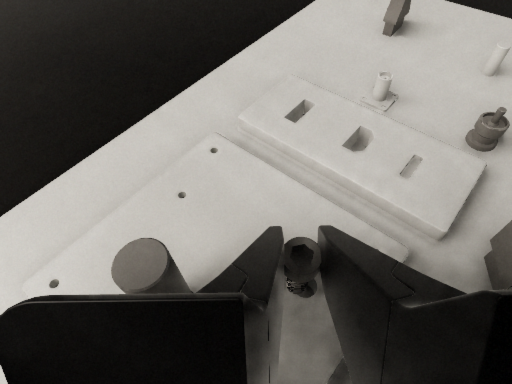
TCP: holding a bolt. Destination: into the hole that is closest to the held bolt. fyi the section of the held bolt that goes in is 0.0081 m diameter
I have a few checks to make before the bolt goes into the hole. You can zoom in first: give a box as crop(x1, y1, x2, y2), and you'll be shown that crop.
crop(250, 220, 350, 320)
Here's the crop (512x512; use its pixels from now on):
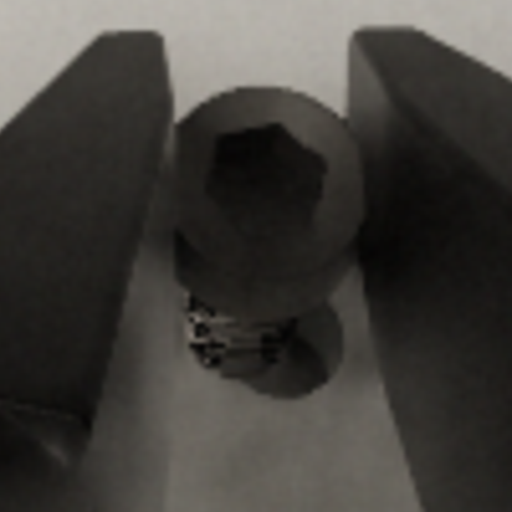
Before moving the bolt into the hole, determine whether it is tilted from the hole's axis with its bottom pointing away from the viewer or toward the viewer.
Away
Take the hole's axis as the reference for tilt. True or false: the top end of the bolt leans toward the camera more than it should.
True
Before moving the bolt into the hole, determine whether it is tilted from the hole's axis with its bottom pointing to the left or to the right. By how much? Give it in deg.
Left, 1 deg
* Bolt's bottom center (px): [236, 324]
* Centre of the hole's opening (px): [282, 336]
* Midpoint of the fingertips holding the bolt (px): [239, 109]
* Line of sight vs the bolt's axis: 18 deg
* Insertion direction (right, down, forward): [0.04, 0.59, 0.81]
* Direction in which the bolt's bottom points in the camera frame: [0.04, 0.54, 0.84]
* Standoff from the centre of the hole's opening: 0.9 mm
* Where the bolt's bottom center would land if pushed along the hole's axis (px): [236, 329]
